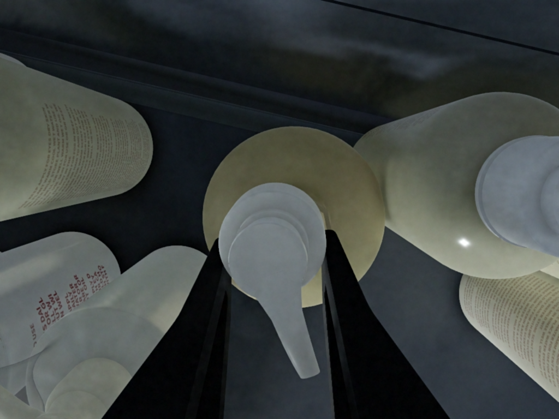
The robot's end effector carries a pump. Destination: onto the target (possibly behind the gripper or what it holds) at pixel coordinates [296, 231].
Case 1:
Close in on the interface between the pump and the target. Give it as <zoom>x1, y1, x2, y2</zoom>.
<zoom>160, 120, 360, 320</zoom>
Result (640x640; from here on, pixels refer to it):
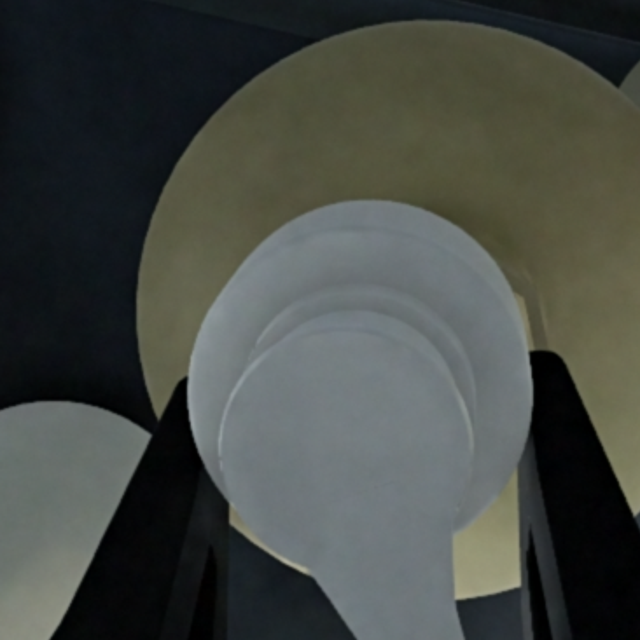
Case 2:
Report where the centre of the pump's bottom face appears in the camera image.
[370, 354]
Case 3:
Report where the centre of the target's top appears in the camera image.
[435, 357]
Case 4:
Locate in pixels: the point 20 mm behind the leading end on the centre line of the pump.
[359, 397]
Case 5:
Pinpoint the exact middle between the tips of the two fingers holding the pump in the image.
[369, 396]
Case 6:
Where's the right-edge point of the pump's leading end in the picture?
[525, 355]
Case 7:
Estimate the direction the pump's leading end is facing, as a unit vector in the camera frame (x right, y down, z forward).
[0.04, -0.14, 0.99]
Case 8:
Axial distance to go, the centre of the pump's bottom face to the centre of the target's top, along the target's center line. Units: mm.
Can't tell exactly when looking along the axis: roughly 4 to 21 mm. A side view would help.
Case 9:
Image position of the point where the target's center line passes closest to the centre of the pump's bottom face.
[438, 372]
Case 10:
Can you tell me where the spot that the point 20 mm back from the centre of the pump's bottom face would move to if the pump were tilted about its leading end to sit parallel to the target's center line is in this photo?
[366, 389]
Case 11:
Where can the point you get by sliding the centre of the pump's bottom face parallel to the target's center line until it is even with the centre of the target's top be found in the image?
[371, 340]
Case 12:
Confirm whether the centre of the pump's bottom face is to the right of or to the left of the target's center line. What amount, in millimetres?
6.5 mm left
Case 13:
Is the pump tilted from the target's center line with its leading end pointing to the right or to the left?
right
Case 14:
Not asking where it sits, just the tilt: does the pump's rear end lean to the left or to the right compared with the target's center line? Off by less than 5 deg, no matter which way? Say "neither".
neither
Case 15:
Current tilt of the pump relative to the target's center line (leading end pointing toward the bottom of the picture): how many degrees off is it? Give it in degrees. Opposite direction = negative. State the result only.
-2
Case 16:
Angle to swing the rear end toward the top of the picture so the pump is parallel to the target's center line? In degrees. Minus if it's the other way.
2
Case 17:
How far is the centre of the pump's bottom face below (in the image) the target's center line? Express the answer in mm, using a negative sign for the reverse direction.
-1.7
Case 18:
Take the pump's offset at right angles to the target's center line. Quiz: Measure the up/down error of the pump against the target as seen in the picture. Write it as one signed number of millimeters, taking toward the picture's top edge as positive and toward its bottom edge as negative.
+1.7 mm
